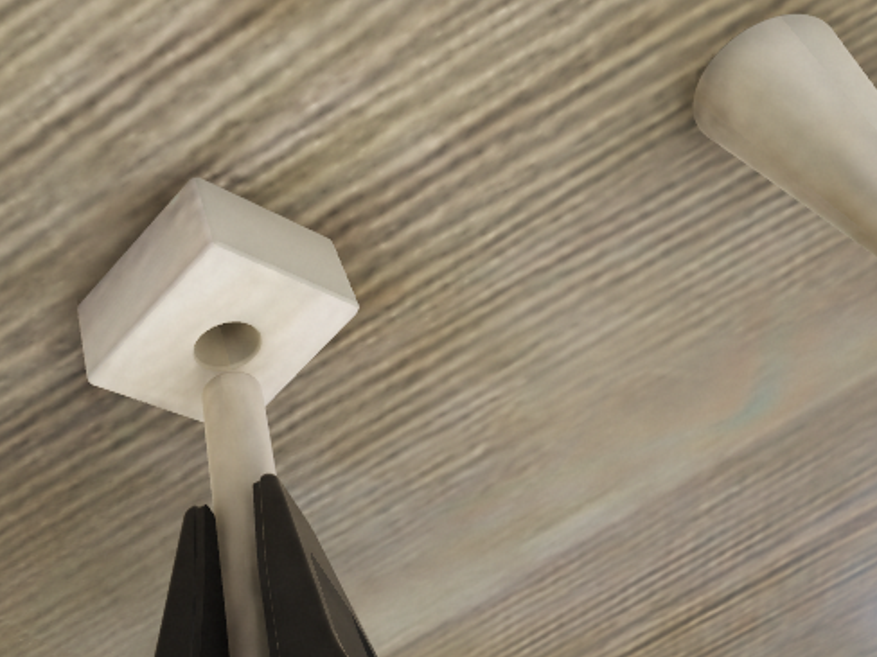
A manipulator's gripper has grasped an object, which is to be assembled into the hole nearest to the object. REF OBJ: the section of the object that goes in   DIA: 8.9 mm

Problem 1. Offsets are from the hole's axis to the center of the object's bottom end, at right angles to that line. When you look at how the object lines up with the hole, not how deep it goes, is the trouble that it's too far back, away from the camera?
Yes
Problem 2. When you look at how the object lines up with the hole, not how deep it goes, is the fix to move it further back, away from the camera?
No
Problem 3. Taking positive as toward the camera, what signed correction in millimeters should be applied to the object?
+5.1 mm
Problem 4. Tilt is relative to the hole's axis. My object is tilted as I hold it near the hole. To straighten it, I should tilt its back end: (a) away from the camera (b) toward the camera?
a
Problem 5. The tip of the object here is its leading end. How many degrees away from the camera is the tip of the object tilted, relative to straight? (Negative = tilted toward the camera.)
5°
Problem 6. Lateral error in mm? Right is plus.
-1.2 mm
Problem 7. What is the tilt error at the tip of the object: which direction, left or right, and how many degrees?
Right, 5°
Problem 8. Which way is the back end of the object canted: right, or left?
It's canted left.
